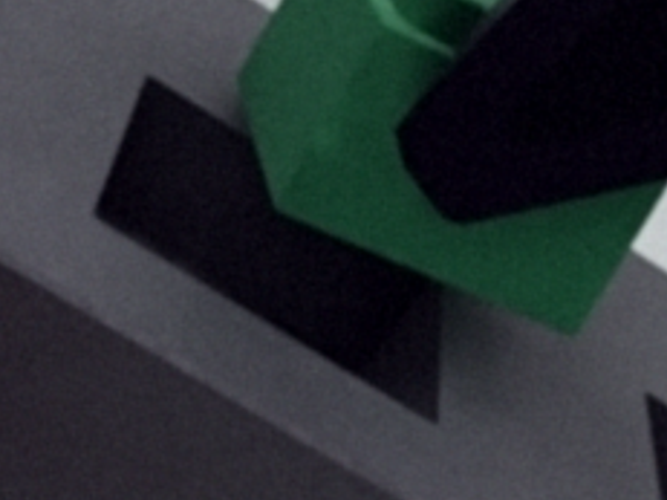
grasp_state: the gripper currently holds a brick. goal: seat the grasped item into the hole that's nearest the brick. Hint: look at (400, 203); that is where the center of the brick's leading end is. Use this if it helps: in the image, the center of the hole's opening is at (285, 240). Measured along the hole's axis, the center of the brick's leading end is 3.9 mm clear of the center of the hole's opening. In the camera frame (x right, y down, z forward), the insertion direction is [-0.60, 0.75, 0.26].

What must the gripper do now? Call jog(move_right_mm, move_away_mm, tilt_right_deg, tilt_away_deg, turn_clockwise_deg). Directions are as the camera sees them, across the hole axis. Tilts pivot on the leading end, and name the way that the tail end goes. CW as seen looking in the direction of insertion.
jog(-6.4, -15.2, 6, -3, 11)
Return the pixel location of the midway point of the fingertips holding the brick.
(417, 125)
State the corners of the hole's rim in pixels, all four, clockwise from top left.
(146, 72), (442, 261), (438, 427), (91, 215)
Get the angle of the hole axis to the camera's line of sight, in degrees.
68 degrees
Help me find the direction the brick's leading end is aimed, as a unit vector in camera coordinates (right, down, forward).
[-0.52, 0.83, 0.23]
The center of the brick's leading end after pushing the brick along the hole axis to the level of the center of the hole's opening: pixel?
(377, 234)
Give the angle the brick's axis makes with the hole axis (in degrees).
7 degrees
